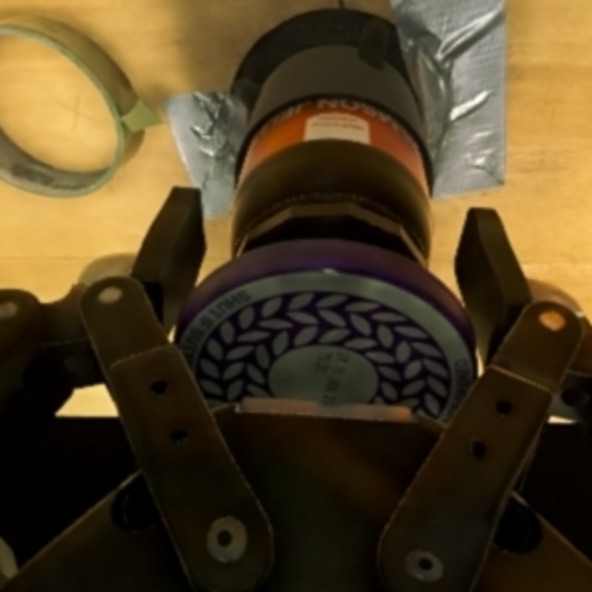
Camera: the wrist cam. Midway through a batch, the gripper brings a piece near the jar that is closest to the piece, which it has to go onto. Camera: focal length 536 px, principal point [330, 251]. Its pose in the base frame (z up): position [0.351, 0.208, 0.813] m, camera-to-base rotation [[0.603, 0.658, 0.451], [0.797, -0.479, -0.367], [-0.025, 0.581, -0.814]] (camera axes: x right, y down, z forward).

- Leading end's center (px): [324, 361]
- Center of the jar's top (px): [328, 300]
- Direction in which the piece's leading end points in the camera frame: [0.03, -0.58, 0.82]
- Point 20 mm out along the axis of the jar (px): [326, 349]
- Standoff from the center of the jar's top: 37.2 mm
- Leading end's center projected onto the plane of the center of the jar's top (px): [329, 262]
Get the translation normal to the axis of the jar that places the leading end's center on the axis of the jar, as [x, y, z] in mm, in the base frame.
[11.1, -8.6, 0.0]
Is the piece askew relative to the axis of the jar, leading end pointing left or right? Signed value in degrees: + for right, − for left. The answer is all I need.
0
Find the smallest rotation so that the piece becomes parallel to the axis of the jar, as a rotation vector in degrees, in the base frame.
[0, 0, 0]
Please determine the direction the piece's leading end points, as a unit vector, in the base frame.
[0.01, 0.00, -1.00]
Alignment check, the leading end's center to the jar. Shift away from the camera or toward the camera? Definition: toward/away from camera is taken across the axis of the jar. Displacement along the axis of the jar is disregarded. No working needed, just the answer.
Away
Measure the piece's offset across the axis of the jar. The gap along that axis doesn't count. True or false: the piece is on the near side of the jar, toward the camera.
True
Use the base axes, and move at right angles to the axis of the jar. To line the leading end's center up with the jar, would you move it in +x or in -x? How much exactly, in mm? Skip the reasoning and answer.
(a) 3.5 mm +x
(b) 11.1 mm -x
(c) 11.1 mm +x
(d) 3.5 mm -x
c
